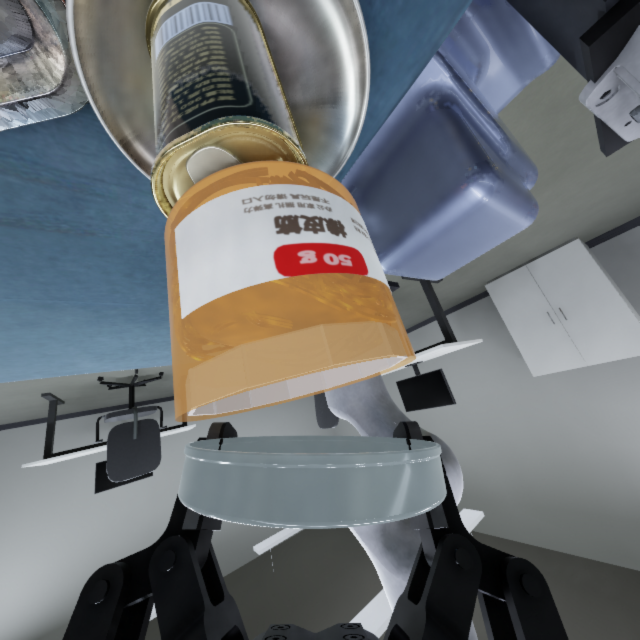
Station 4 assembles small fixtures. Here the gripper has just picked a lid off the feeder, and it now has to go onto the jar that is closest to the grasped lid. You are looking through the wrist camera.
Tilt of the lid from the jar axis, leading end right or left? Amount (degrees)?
Right, 14 degrees
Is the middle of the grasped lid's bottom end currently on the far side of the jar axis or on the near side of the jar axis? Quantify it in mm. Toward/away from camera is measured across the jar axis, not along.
Can't tell exactly from this view: probably between 6.0 mm to the near side and 12.0 mm to the far side. A closer look or another angle would help.
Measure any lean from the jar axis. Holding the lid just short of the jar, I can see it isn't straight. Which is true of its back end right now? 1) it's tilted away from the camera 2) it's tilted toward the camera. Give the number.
2
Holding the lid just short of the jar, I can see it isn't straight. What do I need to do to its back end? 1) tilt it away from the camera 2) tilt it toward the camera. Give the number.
1
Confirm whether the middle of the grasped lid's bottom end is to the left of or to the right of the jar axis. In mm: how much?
Left, 0.4 mm
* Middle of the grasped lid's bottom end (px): x=314, y=440
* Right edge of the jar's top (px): x=399, y=363
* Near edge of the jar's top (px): x=300, y=373
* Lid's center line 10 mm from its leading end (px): x=313, y=472
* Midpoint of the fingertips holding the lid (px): x=315, y=420
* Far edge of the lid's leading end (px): x=312, y=435
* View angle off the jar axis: 85 degrees
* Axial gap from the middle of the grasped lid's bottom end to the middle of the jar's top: 18.7 mm
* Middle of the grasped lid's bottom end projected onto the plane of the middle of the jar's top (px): x=302, y=390
